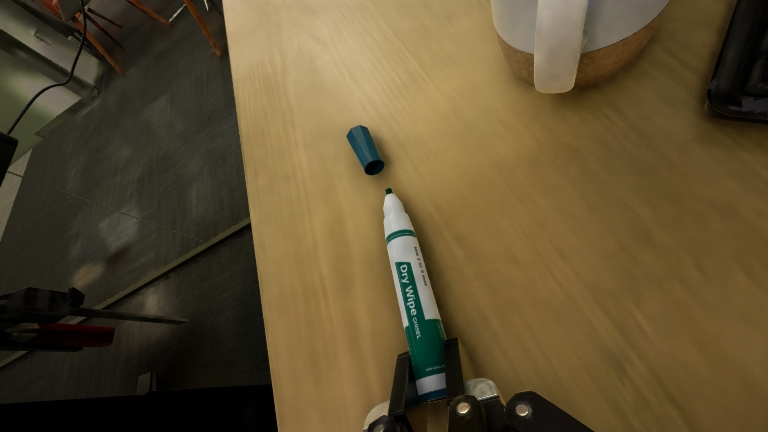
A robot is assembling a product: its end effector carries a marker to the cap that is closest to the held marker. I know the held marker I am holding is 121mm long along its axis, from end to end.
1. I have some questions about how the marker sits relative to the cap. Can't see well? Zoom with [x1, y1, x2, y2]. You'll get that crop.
[320, 130, 420, 230]
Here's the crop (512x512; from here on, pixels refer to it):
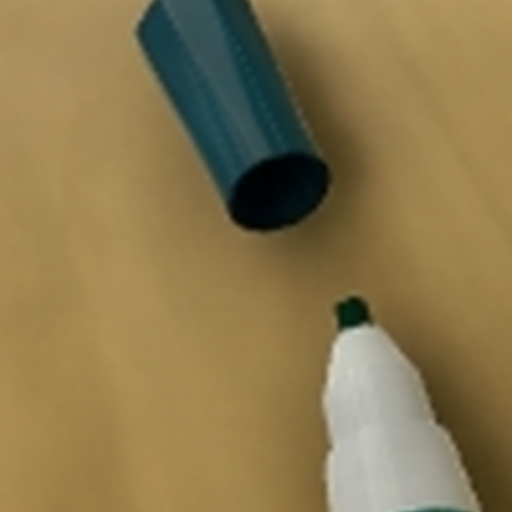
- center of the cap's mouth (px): x=279, y=192
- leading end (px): x=351, y=298
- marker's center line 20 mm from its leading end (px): x=383, y=427
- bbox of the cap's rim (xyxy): [232, 154, 325, 229]
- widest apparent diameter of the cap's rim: 100 px
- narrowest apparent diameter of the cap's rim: 65 px
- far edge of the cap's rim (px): x=294, y=221
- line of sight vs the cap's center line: 49°
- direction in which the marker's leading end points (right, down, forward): [-0.19, -0.81, 0.55]
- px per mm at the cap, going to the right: 7.7
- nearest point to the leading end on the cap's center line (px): x=330, y=293
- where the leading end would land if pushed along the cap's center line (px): x=299, y=198
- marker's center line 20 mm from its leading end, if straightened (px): x=413, y=418
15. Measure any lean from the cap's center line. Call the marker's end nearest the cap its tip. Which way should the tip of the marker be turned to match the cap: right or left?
Left
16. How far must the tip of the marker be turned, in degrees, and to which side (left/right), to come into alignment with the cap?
10 degrees, left
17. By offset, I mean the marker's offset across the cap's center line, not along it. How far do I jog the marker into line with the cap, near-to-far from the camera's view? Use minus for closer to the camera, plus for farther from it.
-3 mm
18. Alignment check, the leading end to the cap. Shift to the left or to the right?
left
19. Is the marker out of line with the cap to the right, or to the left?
right
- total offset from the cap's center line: 0.004 m
